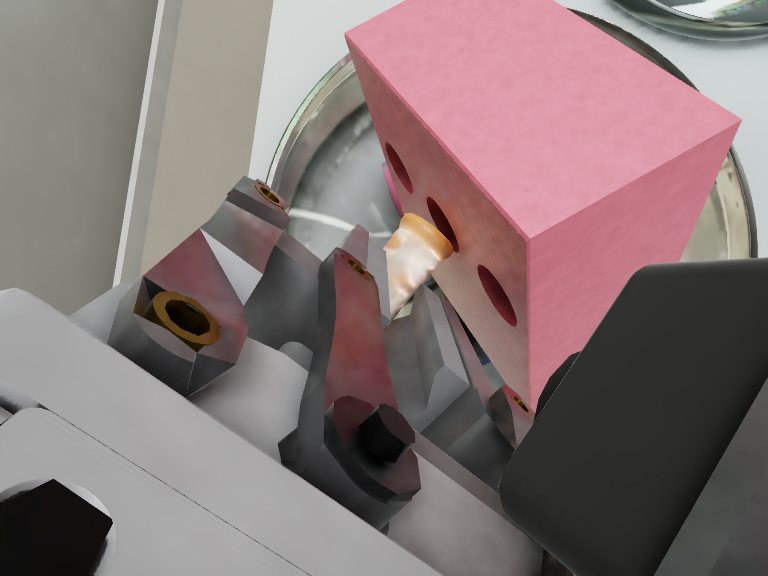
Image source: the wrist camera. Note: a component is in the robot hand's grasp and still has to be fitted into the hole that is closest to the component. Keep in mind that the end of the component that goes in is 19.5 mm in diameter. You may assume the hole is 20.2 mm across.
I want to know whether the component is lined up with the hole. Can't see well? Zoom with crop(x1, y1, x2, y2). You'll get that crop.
crop(340, 190, 480, 330)
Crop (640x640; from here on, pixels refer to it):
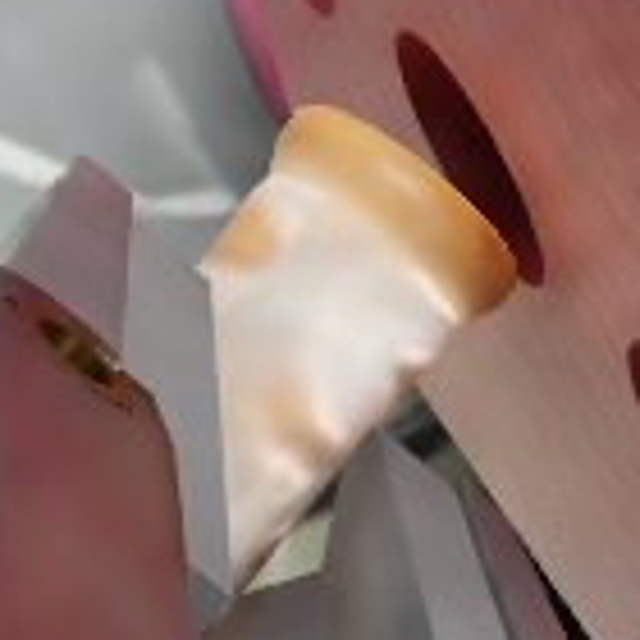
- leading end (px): (411, 192)
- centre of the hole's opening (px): (468, 160)
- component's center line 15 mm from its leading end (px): (276, 358)
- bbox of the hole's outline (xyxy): [395, 30, 544, 288]
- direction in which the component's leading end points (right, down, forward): [0.63, -0.77, 0.08]
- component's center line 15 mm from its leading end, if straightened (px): (224, 297)
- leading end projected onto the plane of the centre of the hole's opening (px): (468, 161)

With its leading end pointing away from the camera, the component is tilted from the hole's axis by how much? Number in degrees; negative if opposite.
3.7

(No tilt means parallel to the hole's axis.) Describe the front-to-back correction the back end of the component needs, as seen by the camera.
Leaning away from the camera

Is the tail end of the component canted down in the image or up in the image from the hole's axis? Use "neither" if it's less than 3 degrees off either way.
down

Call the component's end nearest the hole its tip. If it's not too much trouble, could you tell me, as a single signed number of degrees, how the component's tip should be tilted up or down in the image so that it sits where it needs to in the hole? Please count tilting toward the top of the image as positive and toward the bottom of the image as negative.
-21.3°

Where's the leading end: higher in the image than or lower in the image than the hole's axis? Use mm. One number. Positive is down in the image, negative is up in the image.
0.1
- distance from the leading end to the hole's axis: 0.2 mm
